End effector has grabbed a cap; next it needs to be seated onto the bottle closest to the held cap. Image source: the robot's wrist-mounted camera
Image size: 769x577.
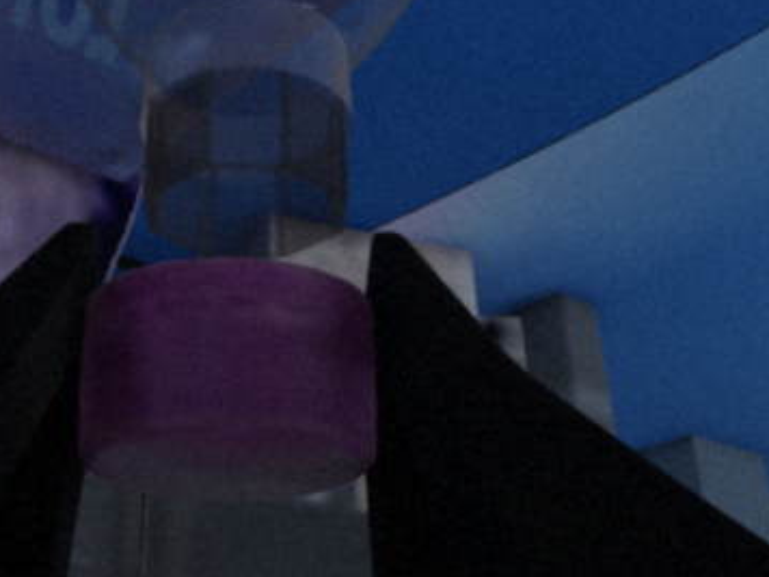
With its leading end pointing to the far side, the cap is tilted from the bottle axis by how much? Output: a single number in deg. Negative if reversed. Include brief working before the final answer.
Leading end at (229, 318)
10 mm back along its center line: (227, 406)
If it were straight, that would be at (227, 406)
The difference has a component of 0.1 px to the near side
At about 3.05 px/mm, that's 0.1 / 3.05 = 0.0 mm
Its rear end leans asin(0.0 / 10) = 0° that way
So: 0

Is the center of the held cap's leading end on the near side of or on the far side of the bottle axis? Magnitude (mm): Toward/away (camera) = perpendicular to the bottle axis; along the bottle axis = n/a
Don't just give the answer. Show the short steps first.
Leading end at (229, 318), bottle at (245, 214)
Gap along the axis ≈ 15.1 mm
Pushed straight on, it lands at (230, 196)
Its miss has a component of 18.5 px to the near side
Scale that way ≈ 4.23 px/mm
Offset = 18.5 / 4.23 = 4.4 mm
So: Near side, 4.4 mm

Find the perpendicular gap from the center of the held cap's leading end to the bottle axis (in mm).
4.7 mm
